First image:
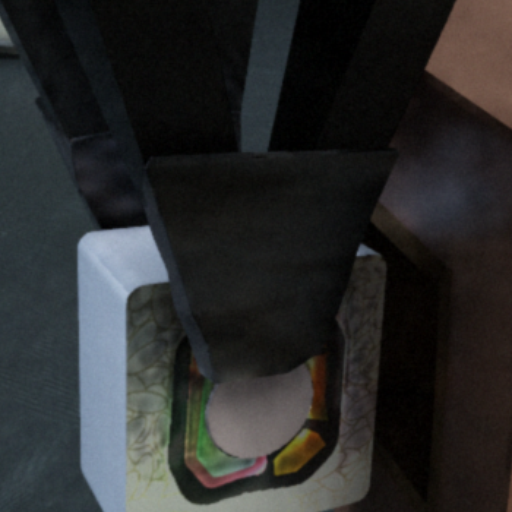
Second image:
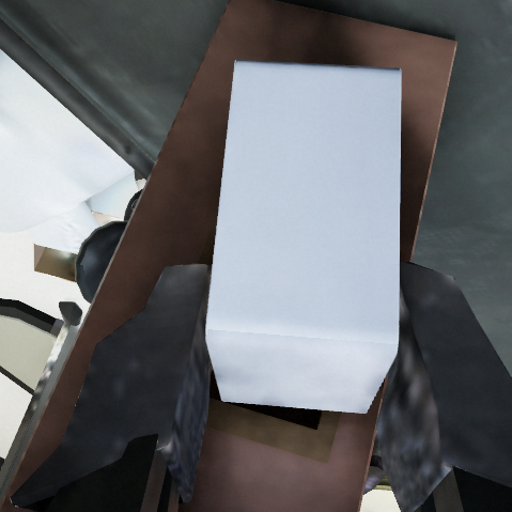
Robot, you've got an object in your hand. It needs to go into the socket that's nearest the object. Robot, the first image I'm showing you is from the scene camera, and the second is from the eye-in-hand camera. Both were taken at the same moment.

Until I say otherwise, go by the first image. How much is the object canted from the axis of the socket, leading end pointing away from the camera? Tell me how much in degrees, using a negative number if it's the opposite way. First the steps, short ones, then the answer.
If it were straight, the object would be seen about 70° from end-on
It's seen about 62° from end-on
Its tail end leans 70 - 62 = 8° towards the camera, so its leading end points away from the camera
Answer: 8
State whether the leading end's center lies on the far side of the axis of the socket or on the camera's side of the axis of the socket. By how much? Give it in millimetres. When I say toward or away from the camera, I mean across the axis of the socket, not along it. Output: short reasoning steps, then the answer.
The first image: leading end at (340, 350), socket at (391, 356)
The second image: leading end at (300, 289), socket at (277, 297)
Let g be the gap along the axis, d the offset away from the first image's camera, and s the offset downward in the first image
s ≈ -3.3 mm
In the first image it looks 7.0 mm out along the axis: 0.92 g + 0.39 d = 7.0
In the second image it looks 3.5 mm across the axis (right is positive): 0.81 d - 0.59 s = 3.5
Solving: g = 6.8 mm, d = 1.9 mm
Answer: far side, 1.9 mm
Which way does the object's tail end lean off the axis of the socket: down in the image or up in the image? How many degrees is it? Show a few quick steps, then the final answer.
Leading end at (340, 350)
30 mm back along its center line: (151, 385)
If it were straight, that would be at (150, 413)
The difference has a component of 25.8 px up in the image
At about 7.26 px/mm, that's 25.8 / 7.26 = 3.6 mm
Its tail end leans asin(3.6 / 30) = 7° that way, so its leading end points down in the image
Answer: up, 7 degrees
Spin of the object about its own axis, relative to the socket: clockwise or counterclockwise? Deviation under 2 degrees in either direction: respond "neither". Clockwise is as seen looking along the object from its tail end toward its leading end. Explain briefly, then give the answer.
Across its leading end, its midline runs from (333, 461) to (348, 229)
Matched to the socket, that would run from (322, 448) to (361, 240)
So it's rolled about 11° counterclockwise
Answer: counterclockwise
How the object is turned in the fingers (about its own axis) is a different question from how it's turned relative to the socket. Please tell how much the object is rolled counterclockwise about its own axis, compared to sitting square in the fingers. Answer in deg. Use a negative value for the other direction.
-3
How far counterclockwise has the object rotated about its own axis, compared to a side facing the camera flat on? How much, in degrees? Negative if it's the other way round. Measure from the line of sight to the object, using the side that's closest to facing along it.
-28
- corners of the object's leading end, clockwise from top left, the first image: (314, 209), (388, 253), (369, 497), (302, 429)
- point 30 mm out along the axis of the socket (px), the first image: (206, 419)
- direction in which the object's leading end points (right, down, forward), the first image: [0.87, -0.09, 0.49]
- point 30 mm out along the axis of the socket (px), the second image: (292, 195)
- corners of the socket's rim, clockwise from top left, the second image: (242, 187), (371, 221), (319, 431), (169, 385)
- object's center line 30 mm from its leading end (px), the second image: (307, 212)
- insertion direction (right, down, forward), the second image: [-0.02, 0.57, 0.82]
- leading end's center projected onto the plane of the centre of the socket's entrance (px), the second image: (296, 309)
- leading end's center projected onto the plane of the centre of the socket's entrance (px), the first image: (379, 337)
